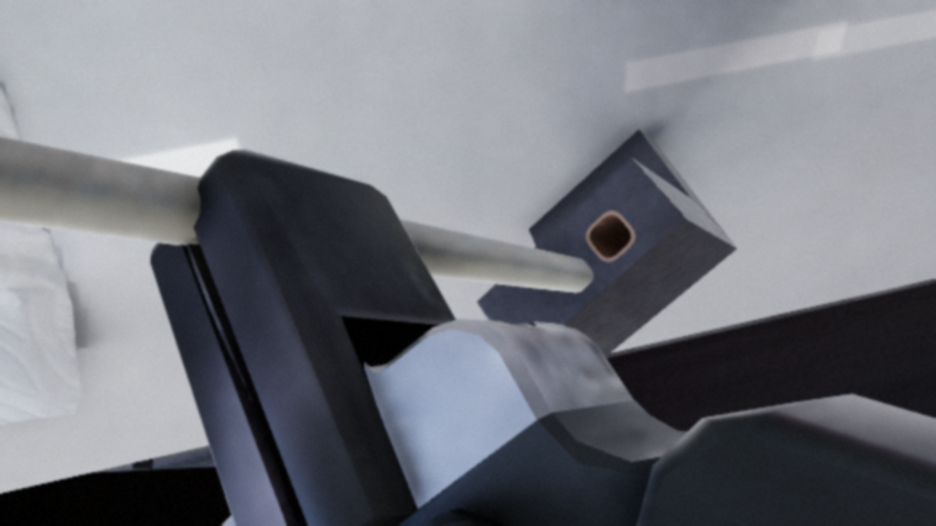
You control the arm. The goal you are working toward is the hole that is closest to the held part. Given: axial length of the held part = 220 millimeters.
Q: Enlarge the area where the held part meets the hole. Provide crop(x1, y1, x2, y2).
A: crop(490, 200, 680, 390)
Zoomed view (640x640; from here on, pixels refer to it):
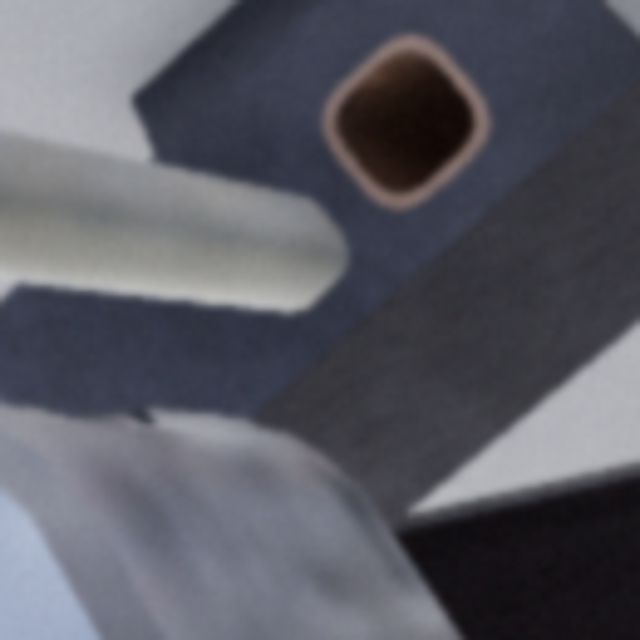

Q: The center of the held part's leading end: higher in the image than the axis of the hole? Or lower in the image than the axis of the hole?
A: lower

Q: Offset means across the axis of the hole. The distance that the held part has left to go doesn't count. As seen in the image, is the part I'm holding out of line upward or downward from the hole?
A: downward

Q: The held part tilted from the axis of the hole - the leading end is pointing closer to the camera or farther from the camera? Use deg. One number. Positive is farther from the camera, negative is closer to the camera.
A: -3

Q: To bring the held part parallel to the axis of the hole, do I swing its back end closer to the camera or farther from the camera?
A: closer

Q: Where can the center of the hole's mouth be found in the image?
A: [404, 122]

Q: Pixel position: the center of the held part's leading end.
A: [301, 255]

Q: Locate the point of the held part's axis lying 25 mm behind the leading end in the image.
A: [68, 215]

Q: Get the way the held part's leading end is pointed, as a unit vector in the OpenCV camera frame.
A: [0.57, 0.09, 0.81]

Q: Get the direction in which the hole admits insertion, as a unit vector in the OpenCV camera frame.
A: [0.52, 0.10, 0.85]

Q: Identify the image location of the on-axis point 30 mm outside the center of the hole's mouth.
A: [187, 42]

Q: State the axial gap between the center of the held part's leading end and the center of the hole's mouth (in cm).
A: 0.96 cm

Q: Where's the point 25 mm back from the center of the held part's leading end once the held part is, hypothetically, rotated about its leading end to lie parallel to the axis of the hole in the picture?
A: [95, 211]

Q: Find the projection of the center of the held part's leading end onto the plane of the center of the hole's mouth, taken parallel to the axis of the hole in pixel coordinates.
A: [364, 268]
